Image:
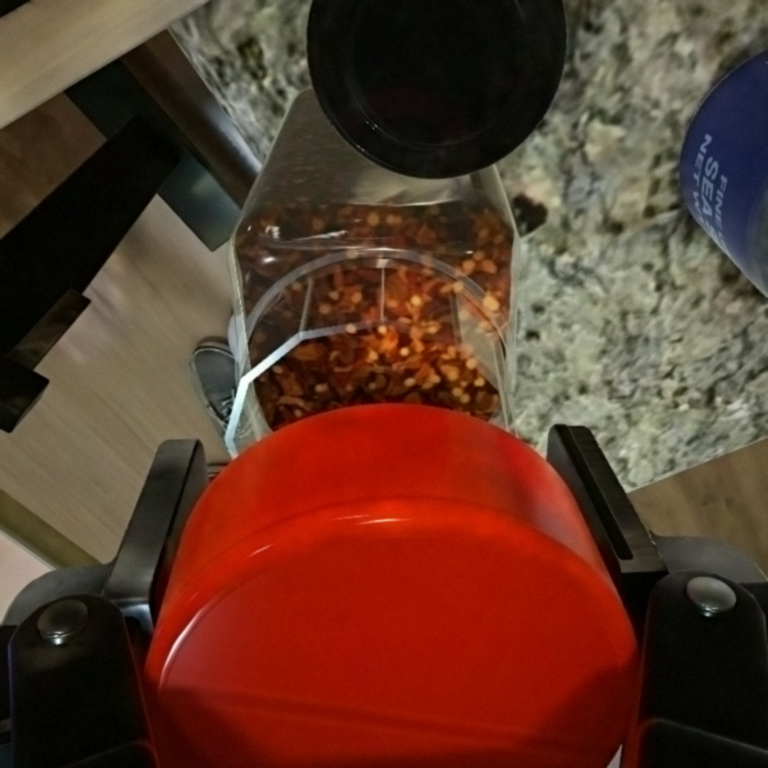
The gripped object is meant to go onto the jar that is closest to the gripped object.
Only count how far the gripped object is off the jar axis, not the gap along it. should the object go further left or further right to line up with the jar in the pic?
further left
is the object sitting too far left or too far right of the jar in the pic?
too far right
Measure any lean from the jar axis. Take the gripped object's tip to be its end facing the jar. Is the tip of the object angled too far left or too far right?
Too far left
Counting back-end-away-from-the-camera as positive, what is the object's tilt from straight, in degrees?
-8 degrees
